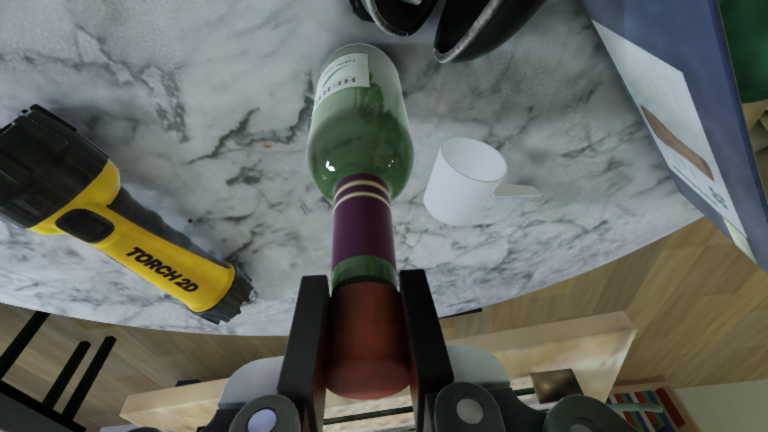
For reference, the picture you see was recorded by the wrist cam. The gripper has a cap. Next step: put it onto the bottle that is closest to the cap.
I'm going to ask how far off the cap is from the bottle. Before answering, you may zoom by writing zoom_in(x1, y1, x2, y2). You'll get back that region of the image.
zoom_in(240, 242, 430, 432)
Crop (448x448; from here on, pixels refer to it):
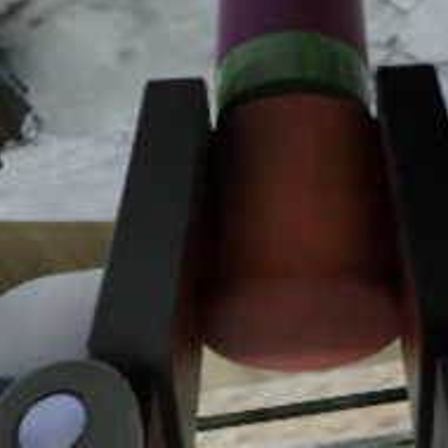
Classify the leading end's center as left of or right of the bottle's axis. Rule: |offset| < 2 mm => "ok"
ok
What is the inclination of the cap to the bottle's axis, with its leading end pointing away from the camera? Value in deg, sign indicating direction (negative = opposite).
3.4
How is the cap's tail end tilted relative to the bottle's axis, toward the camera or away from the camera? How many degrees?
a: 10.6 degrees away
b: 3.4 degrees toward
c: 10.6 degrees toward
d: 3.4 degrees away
b
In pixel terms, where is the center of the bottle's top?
(294, 127)
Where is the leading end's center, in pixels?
(297, 155)
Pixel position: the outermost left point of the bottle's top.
(214, 131)
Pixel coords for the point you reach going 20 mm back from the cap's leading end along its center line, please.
(303, 309)
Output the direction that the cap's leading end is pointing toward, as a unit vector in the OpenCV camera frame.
[-0.07, -0.63, 0.77]
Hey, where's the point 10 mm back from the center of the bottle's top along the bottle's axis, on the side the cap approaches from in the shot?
(296, 197)
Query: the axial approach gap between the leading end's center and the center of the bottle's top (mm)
4 mm
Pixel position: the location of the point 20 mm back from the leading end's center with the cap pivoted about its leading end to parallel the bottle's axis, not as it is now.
(302, 315)
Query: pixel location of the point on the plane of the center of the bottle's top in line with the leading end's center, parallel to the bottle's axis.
(297, 126)
